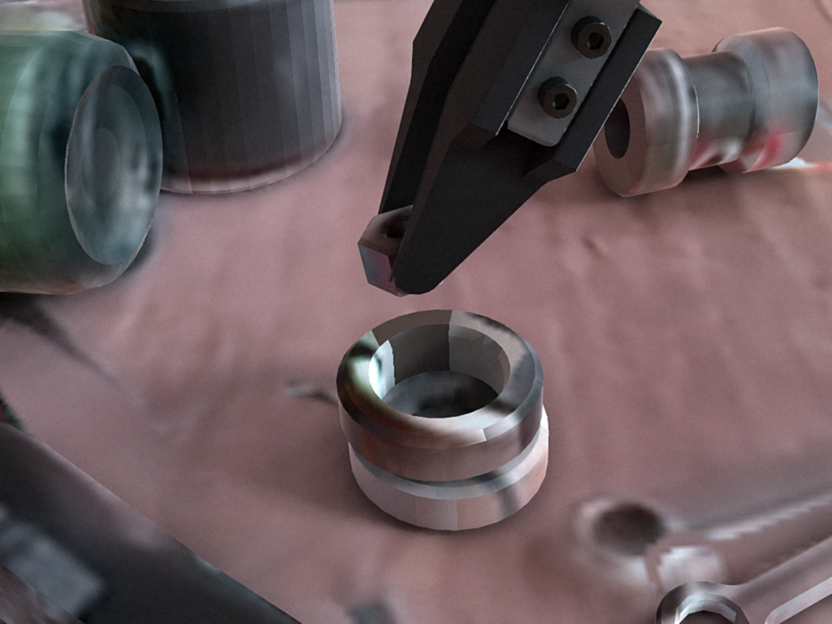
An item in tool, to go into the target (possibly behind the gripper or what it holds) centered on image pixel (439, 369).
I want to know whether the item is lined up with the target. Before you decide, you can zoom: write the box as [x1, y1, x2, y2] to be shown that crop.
[260, 130, 570, 440]
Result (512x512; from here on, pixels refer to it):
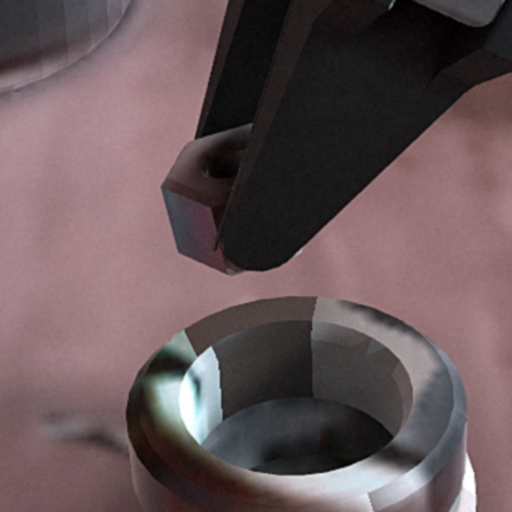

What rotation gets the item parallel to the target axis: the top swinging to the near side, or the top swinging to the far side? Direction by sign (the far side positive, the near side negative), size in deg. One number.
-4

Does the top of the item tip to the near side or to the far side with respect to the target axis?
Far side

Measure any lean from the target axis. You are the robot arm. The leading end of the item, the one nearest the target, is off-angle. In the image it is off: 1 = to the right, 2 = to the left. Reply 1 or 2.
1

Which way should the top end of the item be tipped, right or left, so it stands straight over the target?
It should be tipped right.

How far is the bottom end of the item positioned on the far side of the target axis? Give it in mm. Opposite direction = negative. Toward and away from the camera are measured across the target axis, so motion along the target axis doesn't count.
5.6

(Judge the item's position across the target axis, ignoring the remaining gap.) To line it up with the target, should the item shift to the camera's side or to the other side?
the camera's side

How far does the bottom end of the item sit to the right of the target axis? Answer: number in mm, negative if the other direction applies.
-4.1

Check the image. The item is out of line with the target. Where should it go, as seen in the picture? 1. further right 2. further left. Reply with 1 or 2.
1
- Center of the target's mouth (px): (295, 394)
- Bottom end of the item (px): (251, 237)
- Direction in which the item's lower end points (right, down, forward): [0.20, 0.81, 0.56]
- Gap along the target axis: 17.8 mm
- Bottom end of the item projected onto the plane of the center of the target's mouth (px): (257, 363)
